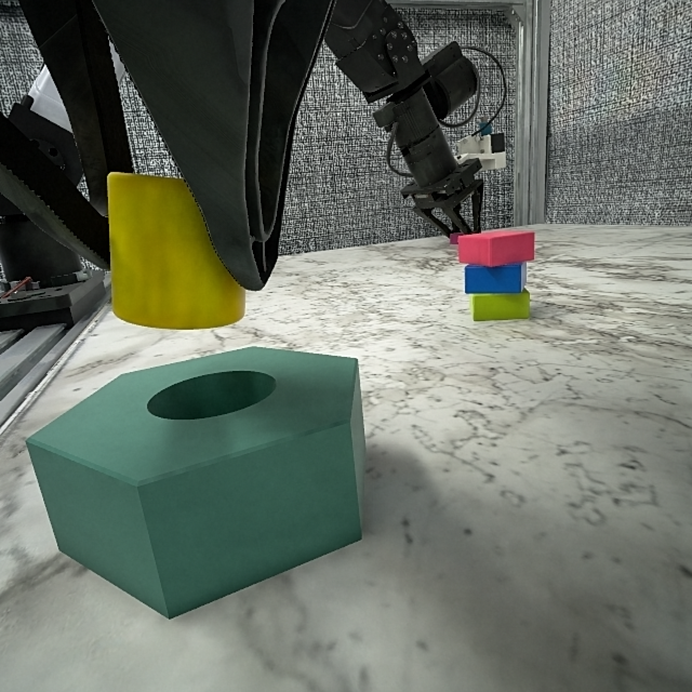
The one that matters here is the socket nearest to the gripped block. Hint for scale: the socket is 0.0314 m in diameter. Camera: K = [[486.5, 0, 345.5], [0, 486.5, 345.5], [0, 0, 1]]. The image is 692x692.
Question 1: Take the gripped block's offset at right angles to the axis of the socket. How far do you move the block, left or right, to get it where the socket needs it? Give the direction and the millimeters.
4 mm right
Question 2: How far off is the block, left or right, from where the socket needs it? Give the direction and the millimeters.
4 mm left
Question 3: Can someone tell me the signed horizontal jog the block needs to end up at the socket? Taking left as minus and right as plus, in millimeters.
+4 mm
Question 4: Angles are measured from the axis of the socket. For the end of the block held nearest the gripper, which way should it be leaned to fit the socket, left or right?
left
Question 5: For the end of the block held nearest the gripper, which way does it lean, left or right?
right
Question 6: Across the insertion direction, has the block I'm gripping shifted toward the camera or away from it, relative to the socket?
It has shifted away from the camera.
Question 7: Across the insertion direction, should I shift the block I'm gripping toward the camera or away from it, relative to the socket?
I should shift it toward the camera.
